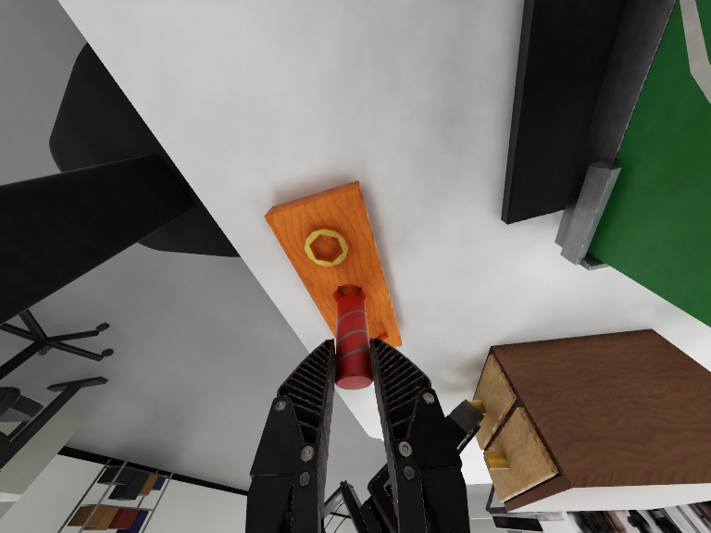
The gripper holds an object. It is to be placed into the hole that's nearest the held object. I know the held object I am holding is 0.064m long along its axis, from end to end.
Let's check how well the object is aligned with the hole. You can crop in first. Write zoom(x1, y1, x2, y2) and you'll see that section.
zoom(250, 240, 430, 420)
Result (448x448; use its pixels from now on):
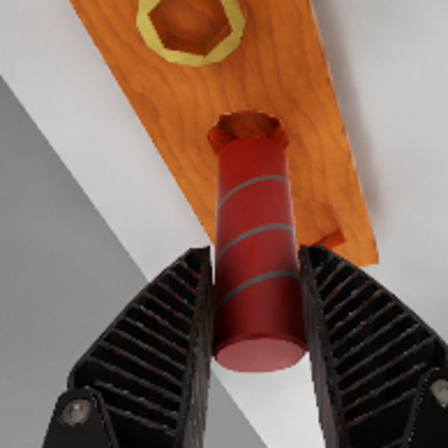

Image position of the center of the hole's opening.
(247, 139)

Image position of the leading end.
(252, 157)

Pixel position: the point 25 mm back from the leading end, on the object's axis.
(254, 221)

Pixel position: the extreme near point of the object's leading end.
(252, 134)

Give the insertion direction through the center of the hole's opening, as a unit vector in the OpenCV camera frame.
[0.00, -0.60, 0.80]

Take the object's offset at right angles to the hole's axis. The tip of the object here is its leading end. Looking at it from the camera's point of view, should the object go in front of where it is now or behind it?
front

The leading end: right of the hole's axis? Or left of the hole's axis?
right

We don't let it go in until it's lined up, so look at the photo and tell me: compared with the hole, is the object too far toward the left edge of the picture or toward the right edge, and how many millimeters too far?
Toward the right edge, 2 mm

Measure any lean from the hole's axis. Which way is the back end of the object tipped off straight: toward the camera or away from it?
The back end is tipped away from the camera.

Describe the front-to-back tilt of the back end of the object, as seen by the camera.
Leaning away from the camera

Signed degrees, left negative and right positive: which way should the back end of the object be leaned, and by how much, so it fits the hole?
-3°
